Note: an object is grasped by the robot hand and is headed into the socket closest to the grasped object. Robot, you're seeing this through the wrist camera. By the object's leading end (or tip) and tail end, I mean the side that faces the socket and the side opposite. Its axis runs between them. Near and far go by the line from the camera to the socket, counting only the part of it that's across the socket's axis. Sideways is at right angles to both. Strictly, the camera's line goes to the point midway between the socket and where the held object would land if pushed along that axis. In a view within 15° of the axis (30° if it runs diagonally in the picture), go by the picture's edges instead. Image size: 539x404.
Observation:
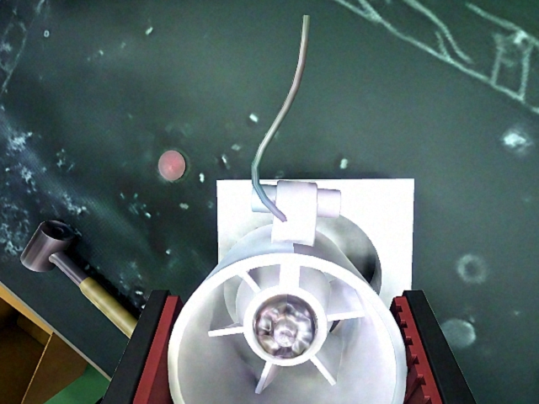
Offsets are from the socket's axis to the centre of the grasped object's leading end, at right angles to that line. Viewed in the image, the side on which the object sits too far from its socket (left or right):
Left
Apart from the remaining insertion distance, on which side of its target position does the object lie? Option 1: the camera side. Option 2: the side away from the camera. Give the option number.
2
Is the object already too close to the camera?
No
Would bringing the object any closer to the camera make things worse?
No
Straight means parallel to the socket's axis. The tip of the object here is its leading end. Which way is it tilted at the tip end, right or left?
left
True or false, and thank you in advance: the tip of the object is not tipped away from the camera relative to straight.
False
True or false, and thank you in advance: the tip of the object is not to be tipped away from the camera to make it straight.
True
